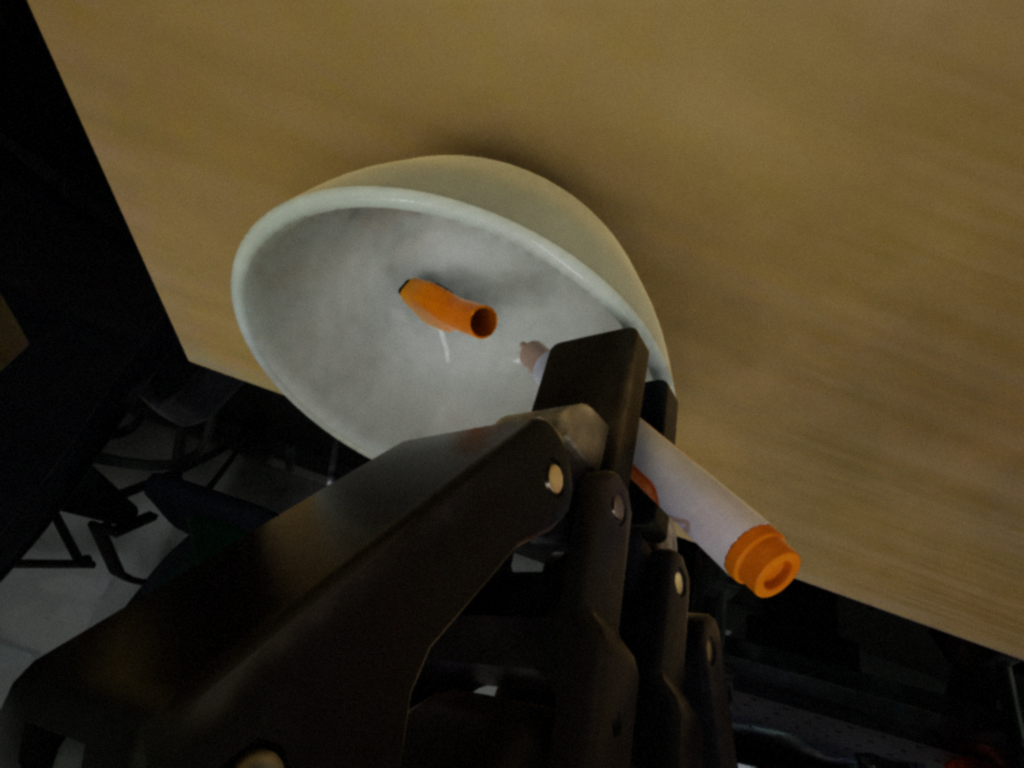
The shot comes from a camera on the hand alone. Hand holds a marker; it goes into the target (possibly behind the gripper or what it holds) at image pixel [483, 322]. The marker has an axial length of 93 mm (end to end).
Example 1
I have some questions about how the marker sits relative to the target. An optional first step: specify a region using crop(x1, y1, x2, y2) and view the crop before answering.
crop(450, 270, 580, 400)
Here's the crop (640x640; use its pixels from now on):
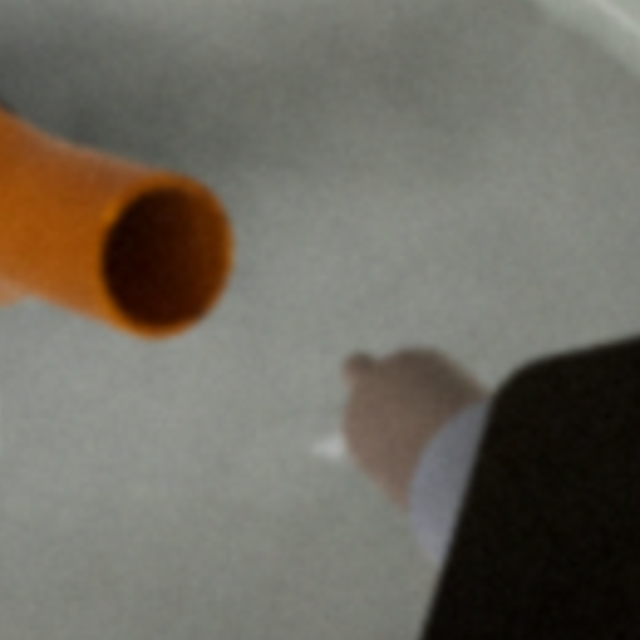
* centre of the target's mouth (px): [164, 257]
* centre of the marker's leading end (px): [353, 364]
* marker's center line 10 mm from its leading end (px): [428, 434]
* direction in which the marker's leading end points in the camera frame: [-0.39, -0.43, 0.81]
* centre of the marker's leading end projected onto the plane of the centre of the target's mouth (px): [173, 301]
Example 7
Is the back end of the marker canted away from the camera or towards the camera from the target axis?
towards
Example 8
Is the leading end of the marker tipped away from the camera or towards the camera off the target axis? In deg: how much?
away, 5°
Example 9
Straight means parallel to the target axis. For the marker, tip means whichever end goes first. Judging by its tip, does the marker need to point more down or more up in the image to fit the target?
down
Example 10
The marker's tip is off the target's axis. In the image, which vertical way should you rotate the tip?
Down
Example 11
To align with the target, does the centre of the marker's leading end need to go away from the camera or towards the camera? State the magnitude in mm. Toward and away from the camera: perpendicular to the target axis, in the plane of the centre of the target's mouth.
towards, 1.6 mm
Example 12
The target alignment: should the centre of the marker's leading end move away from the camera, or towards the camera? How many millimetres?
towards, 1.6 mm
